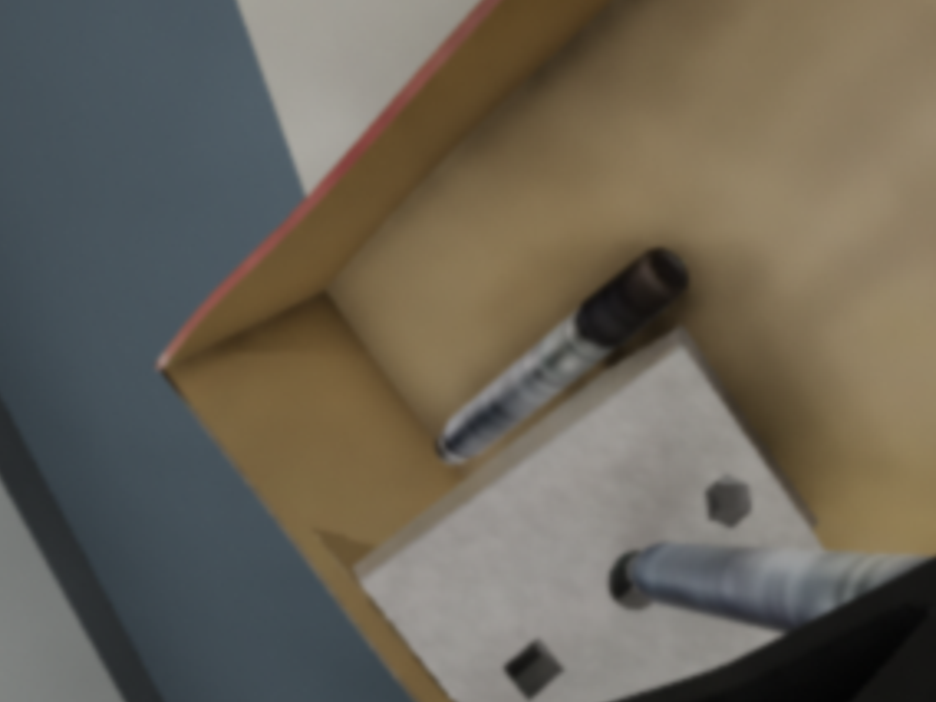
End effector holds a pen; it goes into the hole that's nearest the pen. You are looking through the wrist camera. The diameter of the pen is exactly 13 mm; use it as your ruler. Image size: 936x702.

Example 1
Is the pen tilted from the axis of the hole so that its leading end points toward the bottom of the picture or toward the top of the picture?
down

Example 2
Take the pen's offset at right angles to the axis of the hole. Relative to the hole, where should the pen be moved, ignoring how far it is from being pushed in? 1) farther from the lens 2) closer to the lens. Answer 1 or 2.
1

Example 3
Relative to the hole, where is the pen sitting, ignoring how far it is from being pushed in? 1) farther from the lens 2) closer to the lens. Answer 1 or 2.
2
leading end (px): (640, 569)
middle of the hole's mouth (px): (637, 579)
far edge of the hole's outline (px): (664, 586)
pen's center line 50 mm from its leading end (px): (723, 581)
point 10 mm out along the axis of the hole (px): (650, 583)

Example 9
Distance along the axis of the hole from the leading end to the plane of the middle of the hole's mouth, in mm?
Unclear from this far: probably 0 to 23 mm. A closer look would help.
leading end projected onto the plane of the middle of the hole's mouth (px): (630, 567)
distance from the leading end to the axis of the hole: 3.5 mm
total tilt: 1.6°
